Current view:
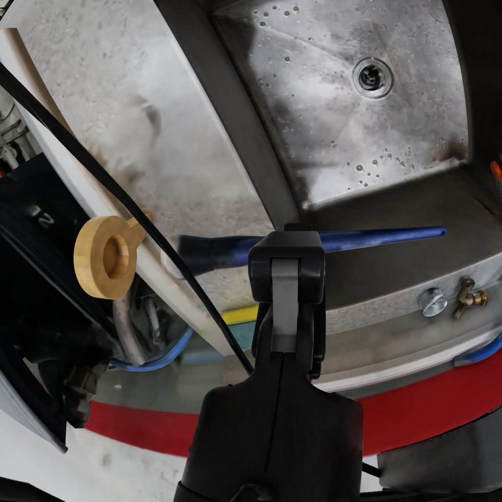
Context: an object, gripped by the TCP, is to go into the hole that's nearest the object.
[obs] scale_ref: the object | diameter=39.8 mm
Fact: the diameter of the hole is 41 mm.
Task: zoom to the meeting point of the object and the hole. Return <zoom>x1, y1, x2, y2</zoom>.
<zoom>70, 190, 270, 390</zoom>
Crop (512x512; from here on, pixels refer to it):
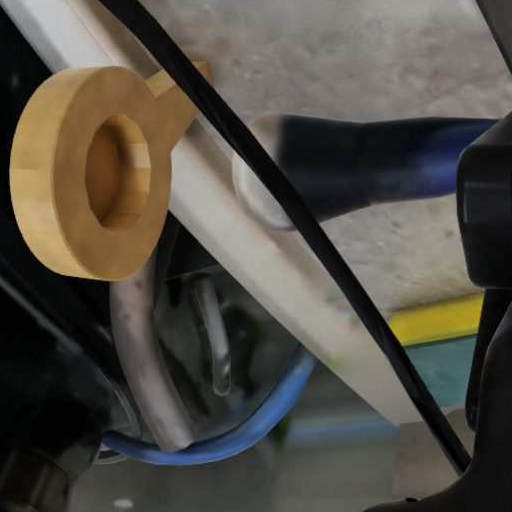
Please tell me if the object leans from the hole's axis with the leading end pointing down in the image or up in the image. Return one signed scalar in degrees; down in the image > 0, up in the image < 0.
6
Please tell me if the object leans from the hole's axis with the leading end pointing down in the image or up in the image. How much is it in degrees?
6° down
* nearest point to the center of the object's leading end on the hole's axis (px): (238, 177)
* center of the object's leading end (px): (253, 175)
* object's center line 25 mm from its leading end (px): (321, 168)
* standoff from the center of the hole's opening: 46 mm
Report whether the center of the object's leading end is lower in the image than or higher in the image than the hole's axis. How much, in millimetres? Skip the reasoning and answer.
1 mm higher
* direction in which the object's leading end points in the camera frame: [-0.99, 0.10, 0.14]
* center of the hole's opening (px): (120, 173)
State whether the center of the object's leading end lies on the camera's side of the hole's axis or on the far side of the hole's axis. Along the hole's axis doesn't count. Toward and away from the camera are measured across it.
far side
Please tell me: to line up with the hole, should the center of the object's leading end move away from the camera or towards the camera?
towards
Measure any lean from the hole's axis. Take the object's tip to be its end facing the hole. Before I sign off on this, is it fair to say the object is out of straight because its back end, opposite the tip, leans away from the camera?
No
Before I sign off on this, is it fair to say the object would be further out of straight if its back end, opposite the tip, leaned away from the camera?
No
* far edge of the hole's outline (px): (151, 174)
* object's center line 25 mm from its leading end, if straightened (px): (323, 177)
